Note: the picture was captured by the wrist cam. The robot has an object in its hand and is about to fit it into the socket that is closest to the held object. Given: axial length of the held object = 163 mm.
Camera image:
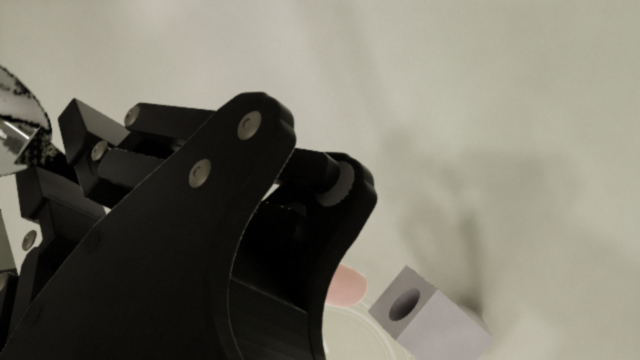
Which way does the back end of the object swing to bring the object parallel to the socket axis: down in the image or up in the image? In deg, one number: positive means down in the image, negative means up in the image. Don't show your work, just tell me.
-8
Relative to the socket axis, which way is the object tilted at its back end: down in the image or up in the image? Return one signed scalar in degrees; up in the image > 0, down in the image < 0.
-8
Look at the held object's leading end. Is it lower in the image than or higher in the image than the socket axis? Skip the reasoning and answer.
Lower
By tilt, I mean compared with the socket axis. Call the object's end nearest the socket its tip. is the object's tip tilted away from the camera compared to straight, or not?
yes
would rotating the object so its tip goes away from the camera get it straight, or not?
no
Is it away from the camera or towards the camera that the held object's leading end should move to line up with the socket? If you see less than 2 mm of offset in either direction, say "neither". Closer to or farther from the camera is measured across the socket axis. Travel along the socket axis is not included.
Away
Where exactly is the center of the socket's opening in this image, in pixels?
(404, 304)
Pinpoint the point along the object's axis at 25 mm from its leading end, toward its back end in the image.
(318, 276)
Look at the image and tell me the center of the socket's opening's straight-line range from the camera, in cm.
26.8 cm
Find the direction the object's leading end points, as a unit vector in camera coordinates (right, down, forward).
[0.57, 0.36, 0.74]
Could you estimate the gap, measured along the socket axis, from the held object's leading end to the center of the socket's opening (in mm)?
35
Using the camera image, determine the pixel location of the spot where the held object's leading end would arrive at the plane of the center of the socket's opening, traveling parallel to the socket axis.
(419, 341)
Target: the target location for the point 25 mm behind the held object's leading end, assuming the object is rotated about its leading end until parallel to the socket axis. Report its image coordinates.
(311, 256)
